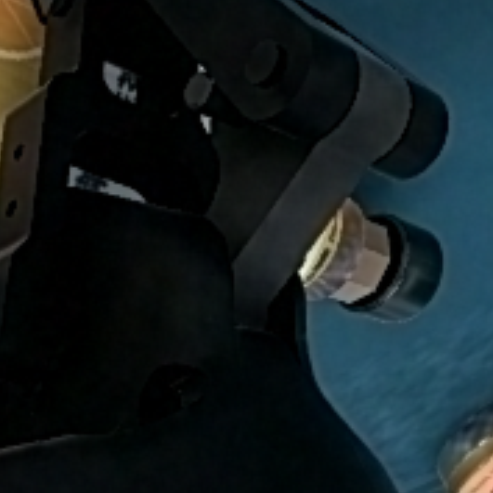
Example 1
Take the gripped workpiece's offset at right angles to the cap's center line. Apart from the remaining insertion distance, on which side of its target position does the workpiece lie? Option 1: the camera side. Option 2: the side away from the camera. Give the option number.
1
